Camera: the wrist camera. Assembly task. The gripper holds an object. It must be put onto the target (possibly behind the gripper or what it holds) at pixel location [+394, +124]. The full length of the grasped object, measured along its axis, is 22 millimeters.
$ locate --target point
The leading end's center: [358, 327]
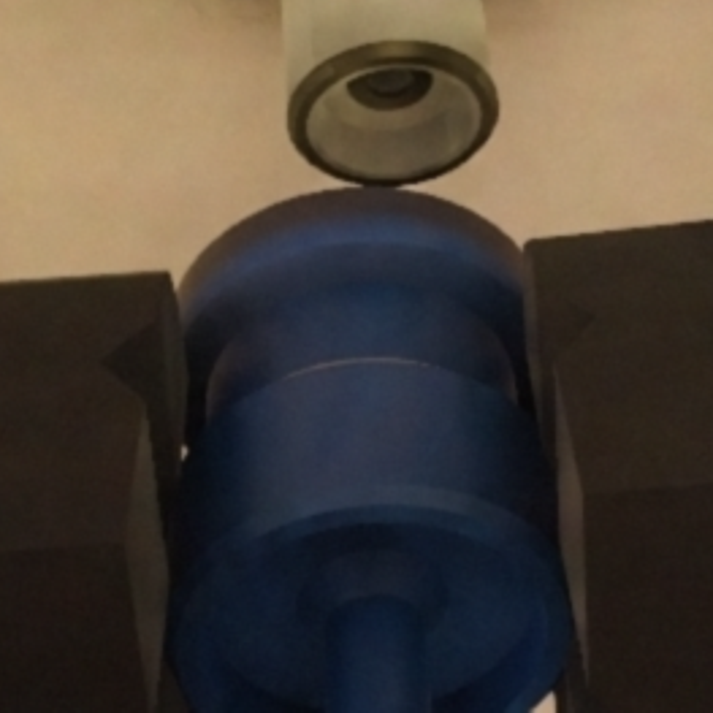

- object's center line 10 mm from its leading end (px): [368, 528]
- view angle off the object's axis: 42.2 deg
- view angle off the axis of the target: 49.1 deg

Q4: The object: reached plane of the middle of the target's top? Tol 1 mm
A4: no
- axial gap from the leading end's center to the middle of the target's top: 6.7 mm
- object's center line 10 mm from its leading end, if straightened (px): [377, 566]
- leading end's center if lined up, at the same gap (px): [408, 260]
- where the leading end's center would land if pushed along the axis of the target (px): [347, 191]

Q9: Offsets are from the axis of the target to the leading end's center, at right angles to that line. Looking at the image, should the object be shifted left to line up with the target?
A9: No

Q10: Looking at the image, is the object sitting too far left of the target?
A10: Yes

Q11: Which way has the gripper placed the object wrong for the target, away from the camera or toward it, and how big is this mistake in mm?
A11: Away from the camera, 3.8 mm.

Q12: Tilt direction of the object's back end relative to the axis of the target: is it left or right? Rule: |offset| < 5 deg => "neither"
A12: neither

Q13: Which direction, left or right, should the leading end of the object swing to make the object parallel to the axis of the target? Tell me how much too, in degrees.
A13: 0.9 deg left

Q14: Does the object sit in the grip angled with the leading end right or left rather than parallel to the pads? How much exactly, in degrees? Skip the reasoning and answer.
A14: 0.1 deg left

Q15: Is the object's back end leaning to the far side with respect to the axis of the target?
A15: no
